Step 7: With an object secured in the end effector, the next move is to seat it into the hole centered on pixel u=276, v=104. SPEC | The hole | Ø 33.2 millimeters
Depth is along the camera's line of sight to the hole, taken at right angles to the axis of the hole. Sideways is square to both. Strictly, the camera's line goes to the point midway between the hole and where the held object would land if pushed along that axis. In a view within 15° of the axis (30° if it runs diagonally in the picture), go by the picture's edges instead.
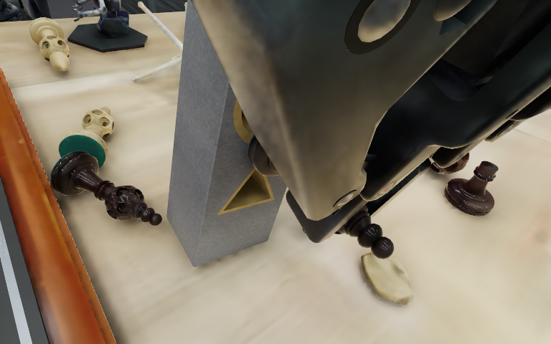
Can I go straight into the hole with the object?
Not yet. Move the object 12.0 mm up in the image and 12.4 mm towards the camera. Then push it straight in.
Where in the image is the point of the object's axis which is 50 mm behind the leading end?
(351, 219)
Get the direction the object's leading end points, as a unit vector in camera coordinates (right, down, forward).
[-0.55, -0.61, 0.58]
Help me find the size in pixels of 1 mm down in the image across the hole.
2.5
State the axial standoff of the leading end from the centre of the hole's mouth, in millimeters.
2.0 mm
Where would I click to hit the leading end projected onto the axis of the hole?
(279, 107)
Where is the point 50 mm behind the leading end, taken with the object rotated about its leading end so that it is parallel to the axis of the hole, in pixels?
(352, 217)
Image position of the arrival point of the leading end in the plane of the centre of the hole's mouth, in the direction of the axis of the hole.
(271, 138)
